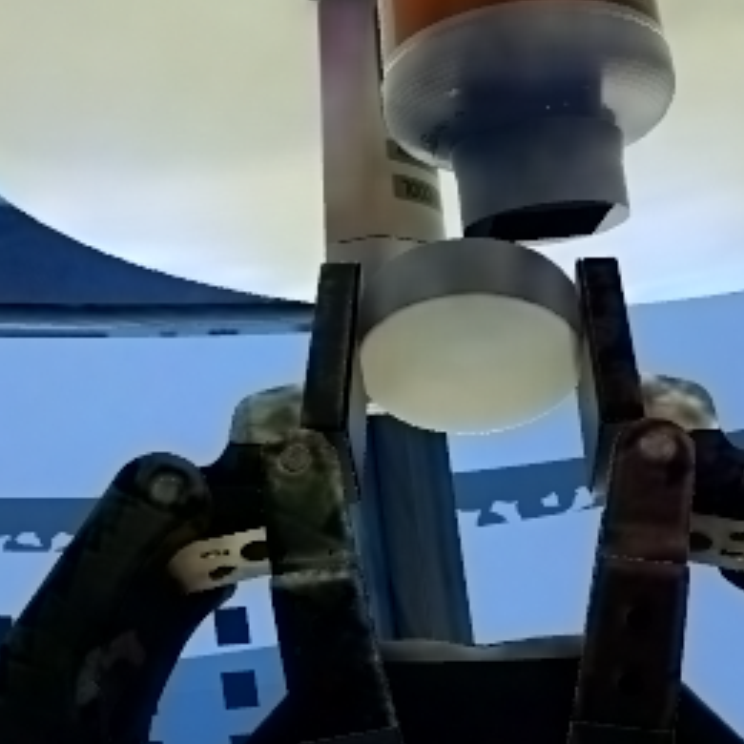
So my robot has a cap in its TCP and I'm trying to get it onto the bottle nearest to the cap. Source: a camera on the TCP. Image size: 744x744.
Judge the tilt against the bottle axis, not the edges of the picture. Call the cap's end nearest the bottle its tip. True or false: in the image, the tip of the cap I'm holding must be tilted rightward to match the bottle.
False

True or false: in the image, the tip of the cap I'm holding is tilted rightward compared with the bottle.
True

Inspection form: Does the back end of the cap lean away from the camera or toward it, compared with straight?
The back end leans 32° toward the camera.

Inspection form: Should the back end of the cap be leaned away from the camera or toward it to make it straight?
The back end should be leaned 32° away from the camera.

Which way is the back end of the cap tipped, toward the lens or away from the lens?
Toward the lens

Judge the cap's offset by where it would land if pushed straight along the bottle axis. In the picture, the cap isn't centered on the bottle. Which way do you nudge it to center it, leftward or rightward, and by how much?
Rightward, 15.8 mm
